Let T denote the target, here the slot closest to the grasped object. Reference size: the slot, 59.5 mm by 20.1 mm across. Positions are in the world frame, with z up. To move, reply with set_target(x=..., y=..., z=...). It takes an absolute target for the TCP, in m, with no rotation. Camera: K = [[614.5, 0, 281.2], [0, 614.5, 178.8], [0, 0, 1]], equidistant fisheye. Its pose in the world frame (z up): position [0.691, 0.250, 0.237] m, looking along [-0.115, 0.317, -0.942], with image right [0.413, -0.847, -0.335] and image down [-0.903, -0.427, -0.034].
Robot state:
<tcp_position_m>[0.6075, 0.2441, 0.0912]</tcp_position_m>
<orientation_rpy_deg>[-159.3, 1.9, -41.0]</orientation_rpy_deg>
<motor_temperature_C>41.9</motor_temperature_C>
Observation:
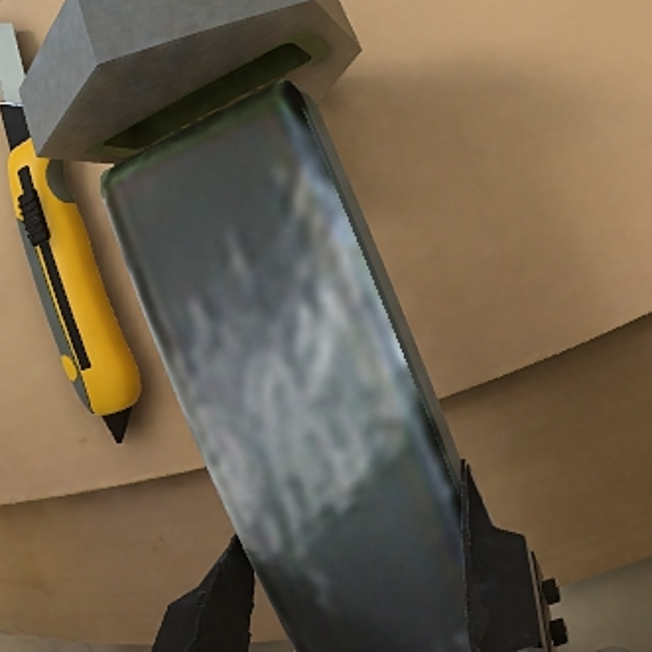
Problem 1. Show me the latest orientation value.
[-159.3, 1.9, -41.0]
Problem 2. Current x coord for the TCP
0.6075
